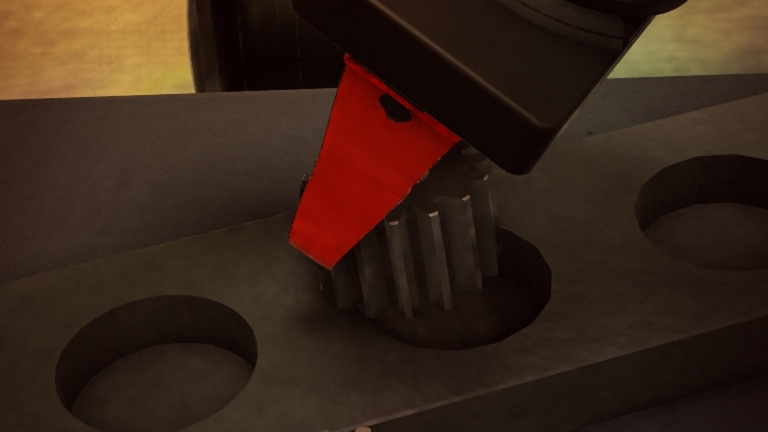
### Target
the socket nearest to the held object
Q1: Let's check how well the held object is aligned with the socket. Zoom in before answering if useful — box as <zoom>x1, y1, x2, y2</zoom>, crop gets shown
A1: <zoom>210, 0, 630, 420</zoom>
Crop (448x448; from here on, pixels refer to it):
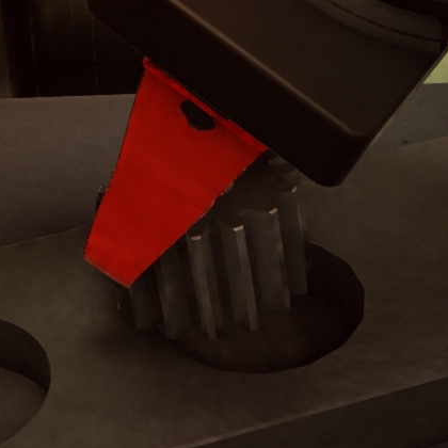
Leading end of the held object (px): (214, 283)
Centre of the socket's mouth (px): (259, 302)
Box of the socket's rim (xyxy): [156, 237, 364, 372]
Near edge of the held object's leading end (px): (217, 340)
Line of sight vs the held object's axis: 56.9°
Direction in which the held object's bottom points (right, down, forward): [0.15, 0.84, 0.52]
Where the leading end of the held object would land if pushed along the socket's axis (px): (215, 298)
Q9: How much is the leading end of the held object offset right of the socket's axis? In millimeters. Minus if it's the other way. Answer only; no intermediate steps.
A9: -9.4
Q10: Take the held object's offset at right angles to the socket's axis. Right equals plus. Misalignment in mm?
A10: -9.4 mm
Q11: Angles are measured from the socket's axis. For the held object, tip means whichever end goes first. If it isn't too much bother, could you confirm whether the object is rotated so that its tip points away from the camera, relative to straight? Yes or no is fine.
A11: No
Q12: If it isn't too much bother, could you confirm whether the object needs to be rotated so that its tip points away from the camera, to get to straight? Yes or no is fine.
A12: Yes
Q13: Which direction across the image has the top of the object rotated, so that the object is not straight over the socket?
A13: Left
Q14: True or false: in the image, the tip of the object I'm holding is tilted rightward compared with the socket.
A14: True
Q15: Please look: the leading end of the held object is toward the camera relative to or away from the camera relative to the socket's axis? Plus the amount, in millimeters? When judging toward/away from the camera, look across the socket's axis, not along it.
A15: Away, 2.4 mm
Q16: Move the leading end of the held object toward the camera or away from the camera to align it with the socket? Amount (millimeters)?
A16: Toward, 2.4 mm
